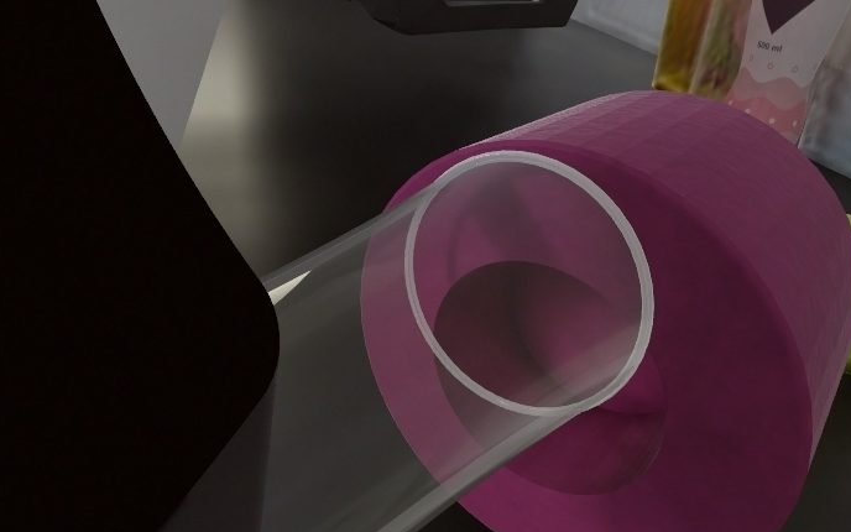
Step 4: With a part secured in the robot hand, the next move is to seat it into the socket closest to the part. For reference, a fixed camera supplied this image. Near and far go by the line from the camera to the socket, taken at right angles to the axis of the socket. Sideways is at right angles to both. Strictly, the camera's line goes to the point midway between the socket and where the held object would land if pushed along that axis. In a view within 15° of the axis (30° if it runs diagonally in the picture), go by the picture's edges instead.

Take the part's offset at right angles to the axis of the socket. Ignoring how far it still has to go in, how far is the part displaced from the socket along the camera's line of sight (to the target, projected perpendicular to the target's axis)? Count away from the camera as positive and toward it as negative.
-17.9 mm
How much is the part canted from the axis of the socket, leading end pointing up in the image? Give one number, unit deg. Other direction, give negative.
-1
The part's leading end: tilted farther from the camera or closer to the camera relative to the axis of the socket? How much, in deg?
farther, 5 deg
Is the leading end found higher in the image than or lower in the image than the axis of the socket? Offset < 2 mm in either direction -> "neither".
higher
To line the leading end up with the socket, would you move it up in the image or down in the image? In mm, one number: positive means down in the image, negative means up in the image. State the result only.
15.5
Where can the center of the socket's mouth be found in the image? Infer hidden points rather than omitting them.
[536, 383]
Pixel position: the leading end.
[516, 289]
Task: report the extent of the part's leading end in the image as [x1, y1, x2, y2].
[407, 149, 655, 414]
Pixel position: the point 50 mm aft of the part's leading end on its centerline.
[309, 420]
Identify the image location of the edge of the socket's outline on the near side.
[625, 316]
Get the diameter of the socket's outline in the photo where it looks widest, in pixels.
268 px
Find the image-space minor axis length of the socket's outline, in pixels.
193 px
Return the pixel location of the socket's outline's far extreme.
[468, 433]
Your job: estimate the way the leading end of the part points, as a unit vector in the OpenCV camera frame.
[0.58, -0.31, 0.75]
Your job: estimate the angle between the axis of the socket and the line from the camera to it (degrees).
43 deg
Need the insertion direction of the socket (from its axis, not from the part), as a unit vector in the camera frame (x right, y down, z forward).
[0.61, -0.38, 0.70]
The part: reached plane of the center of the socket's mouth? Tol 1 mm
no
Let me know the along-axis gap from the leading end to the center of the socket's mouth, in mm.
7.6 mm
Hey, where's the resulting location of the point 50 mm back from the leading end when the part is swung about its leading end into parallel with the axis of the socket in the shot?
[302, 442]
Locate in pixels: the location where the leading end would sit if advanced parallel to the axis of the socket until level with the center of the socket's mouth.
[538, 274]
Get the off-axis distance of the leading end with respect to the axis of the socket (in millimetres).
23.7 mm
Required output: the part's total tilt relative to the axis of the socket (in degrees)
5 deg
